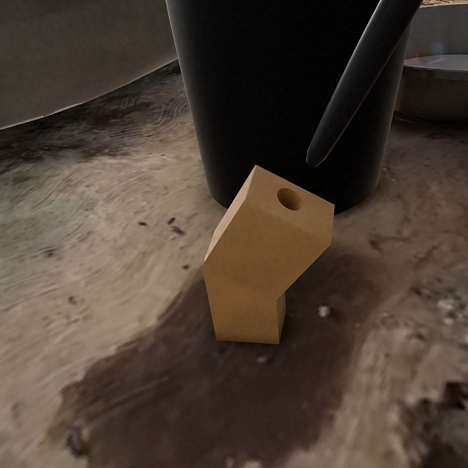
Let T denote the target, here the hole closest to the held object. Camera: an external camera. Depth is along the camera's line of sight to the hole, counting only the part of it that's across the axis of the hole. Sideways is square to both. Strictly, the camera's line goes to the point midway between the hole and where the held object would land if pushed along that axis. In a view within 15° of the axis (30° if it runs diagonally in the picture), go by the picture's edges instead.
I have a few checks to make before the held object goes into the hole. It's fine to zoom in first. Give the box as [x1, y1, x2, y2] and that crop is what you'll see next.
[190, 10, 400, 220]
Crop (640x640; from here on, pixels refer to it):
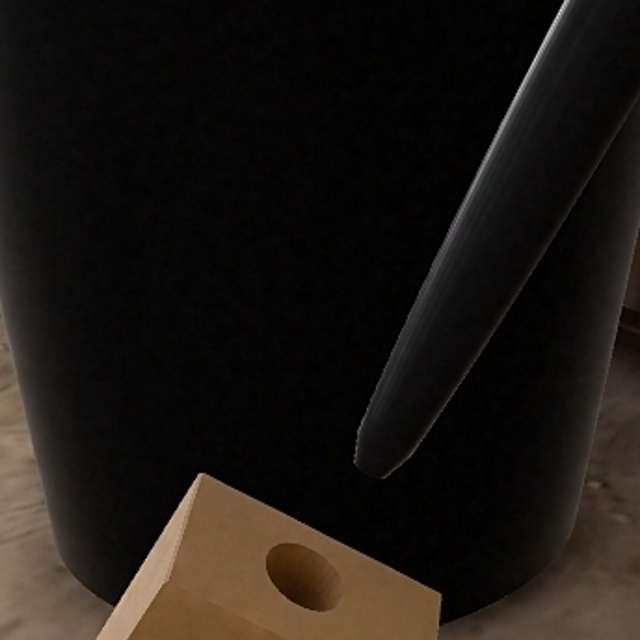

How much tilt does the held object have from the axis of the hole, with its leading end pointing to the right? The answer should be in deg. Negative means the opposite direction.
7

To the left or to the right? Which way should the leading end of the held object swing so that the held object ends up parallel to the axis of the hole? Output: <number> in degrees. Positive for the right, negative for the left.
-7

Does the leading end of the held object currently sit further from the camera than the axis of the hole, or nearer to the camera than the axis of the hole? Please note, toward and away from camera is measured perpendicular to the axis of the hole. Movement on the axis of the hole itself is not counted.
Further

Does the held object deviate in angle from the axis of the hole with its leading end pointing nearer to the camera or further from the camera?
Nearer
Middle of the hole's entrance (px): (305,576)
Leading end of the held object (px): (370,468)
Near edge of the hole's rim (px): (288,599)
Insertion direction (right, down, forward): [-0.39, 0.58, 0.72]
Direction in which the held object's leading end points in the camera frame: [-0.36, 0.73, 0.58]
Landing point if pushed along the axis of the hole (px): (301,560)
